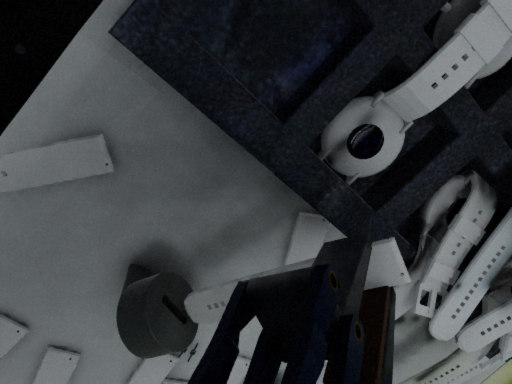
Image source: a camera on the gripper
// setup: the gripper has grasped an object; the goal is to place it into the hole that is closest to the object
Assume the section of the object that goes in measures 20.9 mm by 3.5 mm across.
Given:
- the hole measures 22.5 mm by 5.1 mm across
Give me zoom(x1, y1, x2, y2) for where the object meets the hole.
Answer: zoom(140, 260, 250, 370)
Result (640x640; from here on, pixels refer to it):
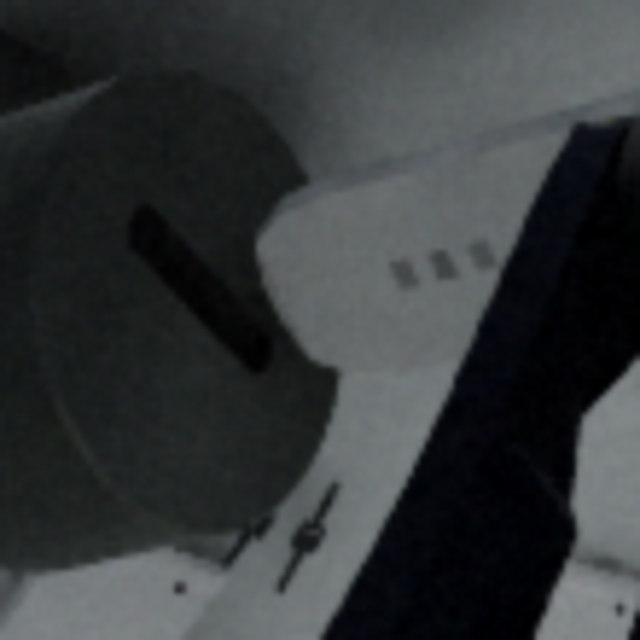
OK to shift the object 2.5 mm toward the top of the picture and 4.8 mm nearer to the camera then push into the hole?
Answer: Not yet. Twist the object 20° anticlockwise, as seen from its back end. Then make that move, and push it straight in.
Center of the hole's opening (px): (202, 291)
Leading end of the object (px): (275, 298)
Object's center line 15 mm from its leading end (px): (398, 268)
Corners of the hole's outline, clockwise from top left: (142, 195), (277, 341), (261, 384), (122, 237)
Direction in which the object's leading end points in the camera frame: [-0.85, 0.32, 0.42]
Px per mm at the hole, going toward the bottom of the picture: 10.7
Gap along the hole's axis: 4.6 mm
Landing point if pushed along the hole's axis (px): (239, 308)
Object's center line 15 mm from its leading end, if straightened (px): (397, 264)
